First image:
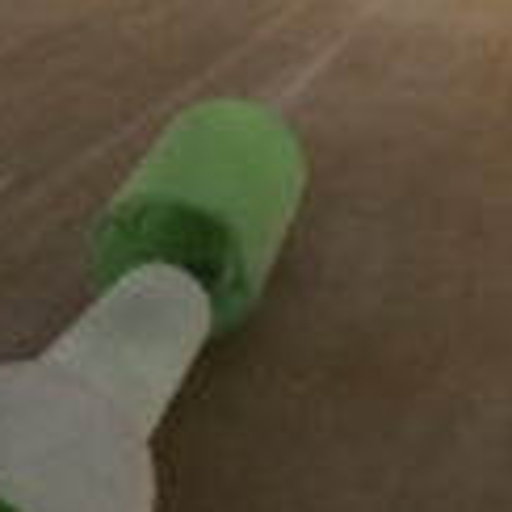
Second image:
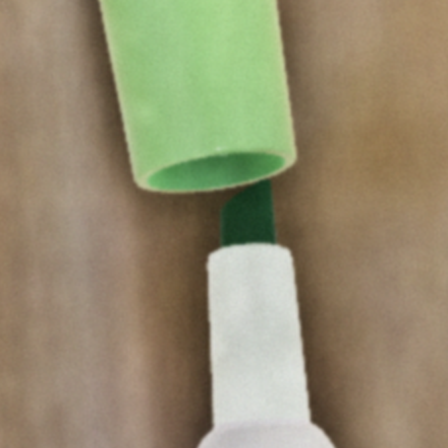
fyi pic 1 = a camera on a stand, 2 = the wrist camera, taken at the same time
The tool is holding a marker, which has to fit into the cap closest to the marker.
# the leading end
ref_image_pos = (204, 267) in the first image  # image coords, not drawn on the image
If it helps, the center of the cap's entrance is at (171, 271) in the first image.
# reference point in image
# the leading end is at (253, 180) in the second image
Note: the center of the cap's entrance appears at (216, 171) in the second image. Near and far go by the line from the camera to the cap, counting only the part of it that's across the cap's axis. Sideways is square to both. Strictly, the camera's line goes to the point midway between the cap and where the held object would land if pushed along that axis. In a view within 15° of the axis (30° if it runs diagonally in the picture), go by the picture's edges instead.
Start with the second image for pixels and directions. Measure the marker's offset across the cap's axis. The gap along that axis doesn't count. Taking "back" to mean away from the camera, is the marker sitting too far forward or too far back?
too far forward
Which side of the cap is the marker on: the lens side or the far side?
the lens side
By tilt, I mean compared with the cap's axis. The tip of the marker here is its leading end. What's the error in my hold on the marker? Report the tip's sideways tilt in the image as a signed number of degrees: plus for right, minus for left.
5°
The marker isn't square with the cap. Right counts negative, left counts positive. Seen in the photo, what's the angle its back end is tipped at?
5°
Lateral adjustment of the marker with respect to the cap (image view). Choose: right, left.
Left
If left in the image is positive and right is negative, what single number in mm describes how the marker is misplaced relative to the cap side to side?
-3.4 mm
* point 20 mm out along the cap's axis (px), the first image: (87, 414)
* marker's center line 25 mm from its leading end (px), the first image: (65, 455)
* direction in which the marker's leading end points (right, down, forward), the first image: [0.16, -0.31, 0.94]
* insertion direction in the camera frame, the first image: [0.07, -0.34, 0.94]
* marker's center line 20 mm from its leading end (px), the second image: (269, 393)
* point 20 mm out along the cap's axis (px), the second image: (250, 381)
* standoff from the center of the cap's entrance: 1.7 mm
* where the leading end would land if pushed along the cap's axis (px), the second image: (250, 162)
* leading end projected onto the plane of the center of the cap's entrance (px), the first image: (209, 258)
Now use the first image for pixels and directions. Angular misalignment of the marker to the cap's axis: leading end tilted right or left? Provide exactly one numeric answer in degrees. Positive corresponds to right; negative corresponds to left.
5
